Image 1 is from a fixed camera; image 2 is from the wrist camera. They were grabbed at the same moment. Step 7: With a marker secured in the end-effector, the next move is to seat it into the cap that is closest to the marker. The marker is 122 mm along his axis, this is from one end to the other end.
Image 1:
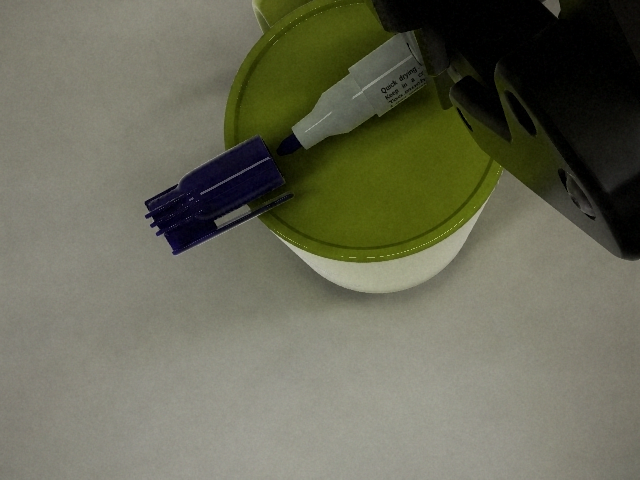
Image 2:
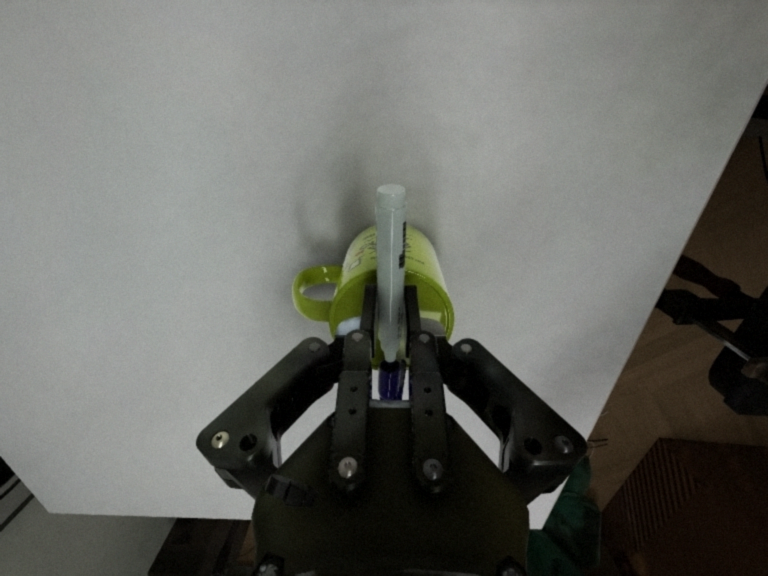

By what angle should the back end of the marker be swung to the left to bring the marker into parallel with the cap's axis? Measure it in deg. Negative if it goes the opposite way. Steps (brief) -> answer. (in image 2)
Leading end at (390, 365)
50 mm back along its center line: (390, 310)
If it were straight, that would be at (394, 301)
The difference has a component of 3.7 px to the left
At about 1.68 px/mm, that's 3.7 / 1.68 = 2.2 mm
Its back end leans asin(2.2 / 50) = 3° that way, so its leading end points to the right
=> -3

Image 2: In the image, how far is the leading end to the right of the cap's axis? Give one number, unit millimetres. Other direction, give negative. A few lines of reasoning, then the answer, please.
Leading end at (390, 365), cap at (389, 365)
Gap along the axis ≈ 1.7 mm
Pushed straight in, it lands at (390, 367)
Its miss has a component of 0.4 px to the right
Scale that way ≈ 1.46 px/mm
Offset = 0.4 / 1.46 = 0.3 mm
=> 0.3

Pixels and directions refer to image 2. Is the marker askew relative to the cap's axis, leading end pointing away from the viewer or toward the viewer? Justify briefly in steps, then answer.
Leading end at (390, 365)
50 mm back along its center line: (390, 310)
If it were straight, that would be at (394, 301)
The difference has a component of 7.7 px toward the viewer
At about 0.86 px/mm, that's 7.7 / 0.86 = 9.0 mm
Its back end leans asin(9.0 / 50) = 10° that way, so its leading end points away from the viewer
=> Away

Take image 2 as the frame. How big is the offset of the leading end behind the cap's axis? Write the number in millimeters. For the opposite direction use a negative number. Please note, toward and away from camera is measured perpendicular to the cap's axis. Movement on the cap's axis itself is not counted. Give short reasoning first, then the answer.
Image 2: leading end at (390, 365), cap at (389, 365)
Image 1: leading end at (277, 154), cap at (272, 158)
Let g be the gap along the axis, d the offset away from image 2's camera, and s the offset to the right in image 2
s ≈ 0.3 mm
In image 2 it looks 0.2 mm out along the axis: 0.75 g + 0.66 d = 0.2
In image 1 it looks 1.6 mm out along the axis: 1.0 g + 0.03 d - 0.02 s = 1.6
Solving: g = 1.7 mm, d = -1.6 mm
=> -1.6

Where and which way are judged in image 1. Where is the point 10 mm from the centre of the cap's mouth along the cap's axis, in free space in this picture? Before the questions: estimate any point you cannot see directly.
(304, 141)

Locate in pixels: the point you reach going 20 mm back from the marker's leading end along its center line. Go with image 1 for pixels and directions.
(337, 111)

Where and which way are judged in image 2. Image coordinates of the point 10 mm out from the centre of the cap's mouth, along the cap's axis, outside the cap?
(390, 354)

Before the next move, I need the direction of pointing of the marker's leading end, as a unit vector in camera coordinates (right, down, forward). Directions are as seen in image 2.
[0.01, 0.79, 0.61]

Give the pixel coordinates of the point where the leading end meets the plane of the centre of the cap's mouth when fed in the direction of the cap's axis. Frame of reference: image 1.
(271, 157)
